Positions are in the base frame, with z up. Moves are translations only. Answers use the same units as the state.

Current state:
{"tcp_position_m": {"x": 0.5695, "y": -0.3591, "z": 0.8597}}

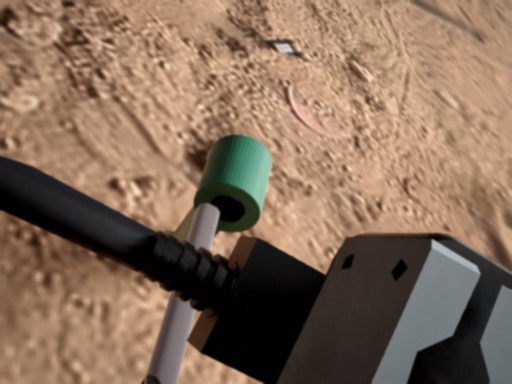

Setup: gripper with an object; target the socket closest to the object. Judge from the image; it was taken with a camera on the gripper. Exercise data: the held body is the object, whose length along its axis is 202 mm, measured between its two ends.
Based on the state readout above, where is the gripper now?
{"x": 0.5695, "y": -0.3591, "z": 0.8597}
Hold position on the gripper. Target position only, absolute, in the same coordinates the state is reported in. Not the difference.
{"x": 0.5695, "y": -0.3591, "z": 0.8597}
